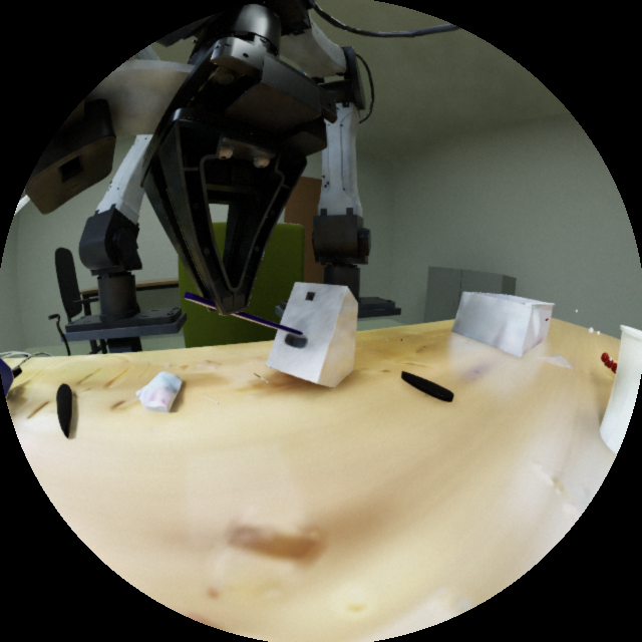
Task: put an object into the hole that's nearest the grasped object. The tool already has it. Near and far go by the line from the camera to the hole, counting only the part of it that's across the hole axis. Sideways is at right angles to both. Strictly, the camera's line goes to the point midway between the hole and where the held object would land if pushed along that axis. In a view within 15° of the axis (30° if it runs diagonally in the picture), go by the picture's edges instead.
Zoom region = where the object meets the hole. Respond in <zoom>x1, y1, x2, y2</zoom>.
<zoom>240, 270, 350, 380</zoom>
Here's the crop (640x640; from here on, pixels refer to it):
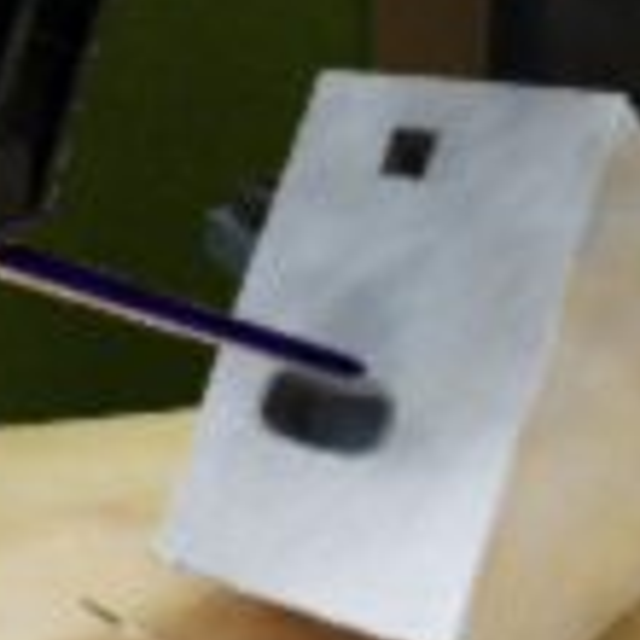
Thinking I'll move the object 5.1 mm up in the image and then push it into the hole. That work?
No. That move goes the wrong way. Tilt the object's back end 9° up in the image and 7° closer to the camera, pivoting on its leading end. Shift the object 5.1 mm down in the image. Then guide it straight in.
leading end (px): (343, 368)
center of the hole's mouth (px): (322, 409)
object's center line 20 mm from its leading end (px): (216, 327)
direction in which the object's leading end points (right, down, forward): [0.57, 0.25, 0.78]
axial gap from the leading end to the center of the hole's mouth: 0.2 mm
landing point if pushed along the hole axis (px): (344, 369)
